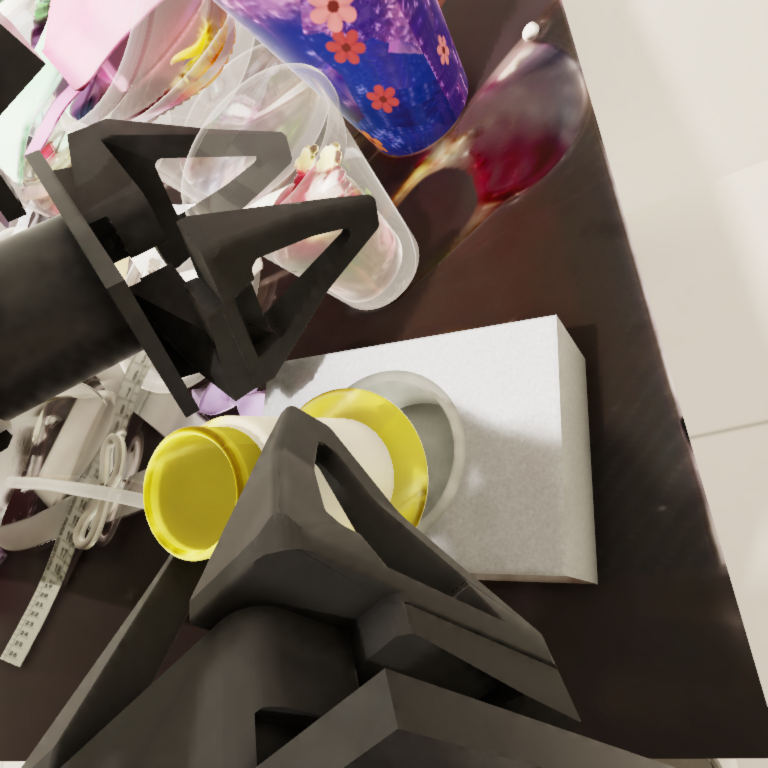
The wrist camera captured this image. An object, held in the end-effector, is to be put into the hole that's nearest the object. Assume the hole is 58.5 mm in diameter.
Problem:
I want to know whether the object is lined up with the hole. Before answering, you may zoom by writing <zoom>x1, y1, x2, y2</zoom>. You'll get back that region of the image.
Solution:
<zoom>50, 260, 510, 720</zoom>
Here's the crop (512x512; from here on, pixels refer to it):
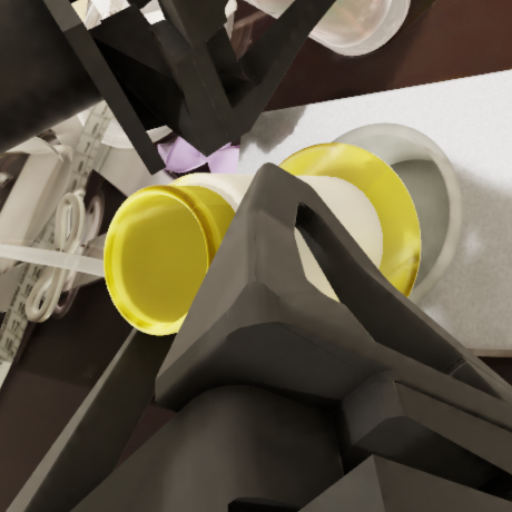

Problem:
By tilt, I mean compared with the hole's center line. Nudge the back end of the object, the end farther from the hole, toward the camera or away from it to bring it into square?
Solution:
Away from it

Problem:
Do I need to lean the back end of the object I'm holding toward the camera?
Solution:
No.

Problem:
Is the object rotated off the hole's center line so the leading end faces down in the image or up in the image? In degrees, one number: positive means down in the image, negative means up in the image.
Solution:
-13

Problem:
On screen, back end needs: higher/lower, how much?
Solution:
Higher, 13°

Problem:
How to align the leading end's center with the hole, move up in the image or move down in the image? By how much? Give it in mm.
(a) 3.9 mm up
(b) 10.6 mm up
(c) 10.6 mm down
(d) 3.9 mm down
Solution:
b

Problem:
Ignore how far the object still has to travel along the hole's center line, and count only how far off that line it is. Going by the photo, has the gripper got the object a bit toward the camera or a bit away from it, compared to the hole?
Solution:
A bit toward the camera, 8.6 mm.

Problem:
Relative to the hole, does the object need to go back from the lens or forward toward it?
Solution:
Back from the lens, 8.6 mm.
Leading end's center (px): (331, 241)
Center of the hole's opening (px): (367, 218)
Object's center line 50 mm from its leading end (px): (215, 252)
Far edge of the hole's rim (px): (303, 193)
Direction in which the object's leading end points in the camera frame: [0.47, 0.08, 0.88]
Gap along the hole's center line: 27.0 mm
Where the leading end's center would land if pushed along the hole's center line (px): (376, 257)
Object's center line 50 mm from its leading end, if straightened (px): (214, 198)
